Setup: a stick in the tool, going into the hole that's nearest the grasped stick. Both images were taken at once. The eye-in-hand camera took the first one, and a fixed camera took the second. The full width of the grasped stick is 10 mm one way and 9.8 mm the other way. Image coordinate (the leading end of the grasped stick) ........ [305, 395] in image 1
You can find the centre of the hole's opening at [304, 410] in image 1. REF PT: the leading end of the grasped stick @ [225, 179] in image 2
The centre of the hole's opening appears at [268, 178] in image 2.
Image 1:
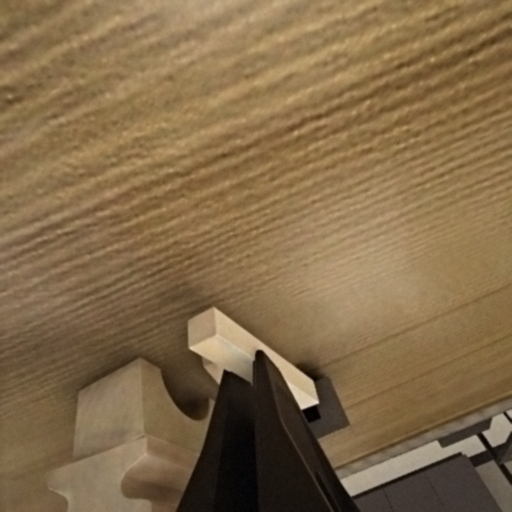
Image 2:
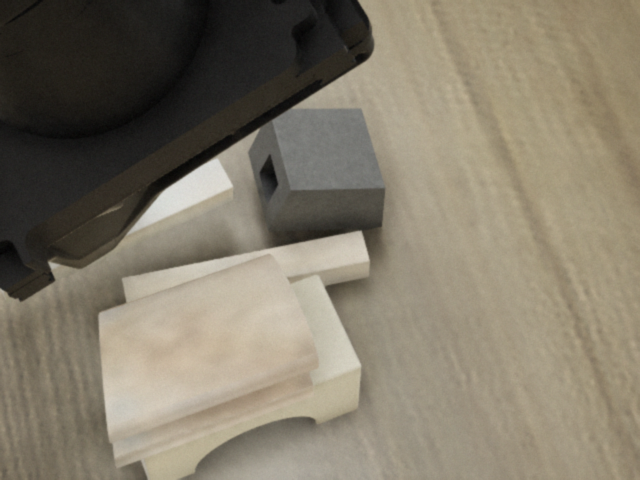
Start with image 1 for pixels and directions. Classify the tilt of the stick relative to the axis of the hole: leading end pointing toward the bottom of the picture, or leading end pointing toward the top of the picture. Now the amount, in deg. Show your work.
Leading end at [305, 395]
50 mm back along its center line: [238, 351]
If it were straight, that would be at [293, 384]
The difference has a component of 36.2 px toward the top of the picture
At about 3.4 px/mm, that's 36.2 / 3.4 = 10.6 mm
Its back end leans asin(10.6 / 50) = 12° that way, so its leading end points toward the bottom of the picture
So: Down, 12 degrees
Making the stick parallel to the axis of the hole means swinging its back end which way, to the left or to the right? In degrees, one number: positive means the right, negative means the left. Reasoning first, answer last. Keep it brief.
Leading end at [305, 395]
50 mm back along its center line: [238, 351]
If it were straight, that would be at [293, 384]
The difference has a component of 56.8 px to the left
At about 3.23 px/mm, that's 56.8 / 3.23 = 17.6 mm
Its back end leans asin(17.6 / 50) = 21° that way, so its leading end points to the right
So: 21
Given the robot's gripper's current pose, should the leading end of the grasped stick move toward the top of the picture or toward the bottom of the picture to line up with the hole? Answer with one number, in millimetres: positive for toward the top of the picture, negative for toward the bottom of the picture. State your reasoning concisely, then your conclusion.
Leading end at [305, 395], hole at [304, 410]
Gap along the axis ≈ 10.9 mm
Pushed straight in, it lands at [307, 397]
Its miss has a component of 13.2 px toward the top of the picture
Scale that way ≈ 2.48 px/mm
Offset = 13.2 / 2.48 = 5.3 mm
So: -5.3
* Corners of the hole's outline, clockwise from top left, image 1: [288, 403], [311, 393], [321, 418], [298, 427]
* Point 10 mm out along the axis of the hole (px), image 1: [303, 409]
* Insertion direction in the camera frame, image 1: [0.19, 0.40, 0.89]
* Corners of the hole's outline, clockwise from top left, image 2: [270, 152], [278, 184], [267, 204], [259, 173]
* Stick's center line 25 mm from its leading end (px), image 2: [145, 215]
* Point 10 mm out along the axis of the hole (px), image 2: [235, 179]
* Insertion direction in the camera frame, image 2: [0.92, -0.04, 0.40]
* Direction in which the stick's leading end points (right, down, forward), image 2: [0.88, -0.42, 0.22]
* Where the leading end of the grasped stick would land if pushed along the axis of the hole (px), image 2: [261, 178]
